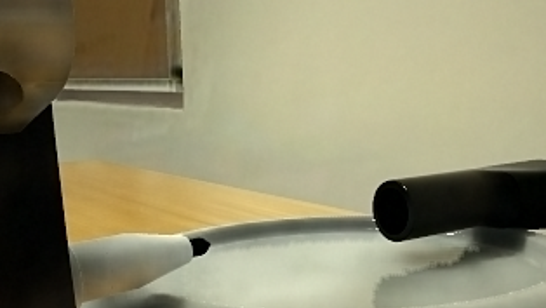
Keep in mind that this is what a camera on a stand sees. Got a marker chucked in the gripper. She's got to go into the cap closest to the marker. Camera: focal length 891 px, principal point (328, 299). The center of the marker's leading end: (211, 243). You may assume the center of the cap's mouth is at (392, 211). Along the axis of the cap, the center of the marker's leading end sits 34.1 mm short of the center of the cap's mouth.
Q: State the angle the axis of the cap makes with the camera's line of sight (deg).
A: 48

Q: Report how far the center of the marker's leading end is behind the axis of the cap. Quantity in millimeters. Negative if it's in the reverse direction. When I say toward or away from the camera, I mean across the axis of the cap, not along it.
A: -1.7

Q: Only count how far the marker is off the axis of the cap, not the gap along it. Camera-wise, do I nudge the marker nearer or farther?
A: farther

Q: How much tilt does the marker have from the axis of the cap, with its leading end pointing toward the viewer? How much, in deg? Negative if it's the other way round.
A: -3

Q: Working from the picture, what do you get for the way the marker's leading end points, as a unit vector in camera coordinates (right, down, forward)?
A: [0.74, -0.22, 0.64]

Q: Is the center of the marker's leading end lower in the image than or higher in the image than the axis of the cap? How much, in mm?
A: 0.3 mm lower

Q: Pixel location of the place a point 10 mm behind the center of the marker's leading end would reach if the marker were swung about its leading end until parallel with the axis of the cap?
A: (142, 255)

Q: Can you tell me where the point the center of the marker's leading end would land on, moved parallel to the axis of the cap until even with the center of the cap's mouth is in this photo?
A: (399, 212)

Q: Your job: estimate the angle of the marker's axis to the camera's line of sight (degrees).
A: 57

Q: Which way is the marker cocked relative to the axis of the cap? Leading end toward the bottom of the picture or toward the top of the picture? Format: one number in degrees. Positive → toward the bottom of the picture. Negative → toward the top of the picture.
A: -2

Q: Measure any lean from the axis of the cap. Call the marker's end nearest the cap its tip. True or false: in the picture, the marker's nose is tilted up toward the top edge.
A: True
